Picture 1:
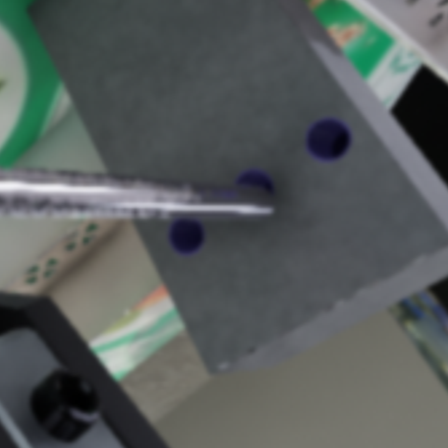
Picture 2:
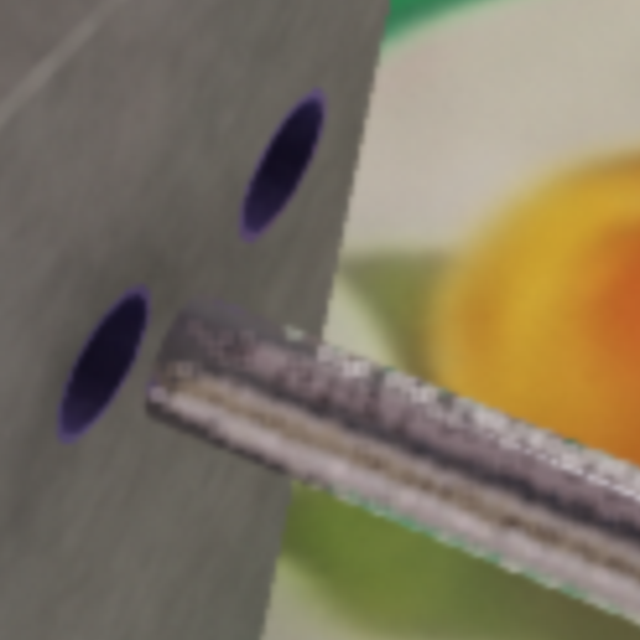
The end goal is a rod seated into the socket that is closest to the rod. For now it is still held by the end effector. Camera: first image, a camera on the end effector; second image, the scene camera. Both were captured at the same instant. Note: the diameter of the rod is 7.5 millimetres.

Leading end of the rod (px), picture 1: [257, 202]
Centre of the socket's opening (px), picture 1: [253, 190]
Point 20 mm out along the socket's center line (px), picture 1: [210, 179]
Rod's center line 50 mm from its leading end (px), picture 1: [125, 196]
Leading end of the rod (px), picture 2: [177, 356]
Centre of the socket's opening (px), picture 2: [104, 365]
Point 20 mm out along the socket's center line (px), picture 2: [419, 527]
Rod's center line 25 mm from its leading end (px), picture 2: [610, 533]
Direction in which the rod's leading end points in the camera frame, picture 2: [-0.82, -0.37, 0.44]
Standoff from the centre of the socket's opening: 0.5 cm
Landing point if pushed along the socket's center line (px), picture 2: [102, 318]
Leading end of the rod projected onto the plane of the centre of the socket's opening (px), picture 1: [266, 204]

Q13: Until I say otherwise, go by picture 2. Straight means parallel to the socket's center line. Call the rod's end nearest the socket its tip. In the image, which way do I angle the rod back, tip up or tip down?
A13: Tip up

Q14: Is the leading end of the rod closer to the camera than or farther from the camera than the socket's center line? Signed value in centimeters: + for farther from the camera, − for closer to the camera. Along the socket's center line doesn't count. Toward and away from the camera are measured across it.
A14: -0.4

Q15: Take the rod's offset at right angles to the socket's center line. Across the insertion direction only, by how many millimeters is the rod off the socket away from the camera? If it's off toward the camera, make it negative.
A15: -4 mm

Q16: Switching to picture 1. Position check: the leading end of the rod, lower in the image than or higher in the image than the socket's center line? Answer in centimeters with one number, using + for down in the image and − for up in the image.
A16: 0.3

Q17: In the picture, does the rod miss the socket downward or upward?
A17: It misses downward in the picture.
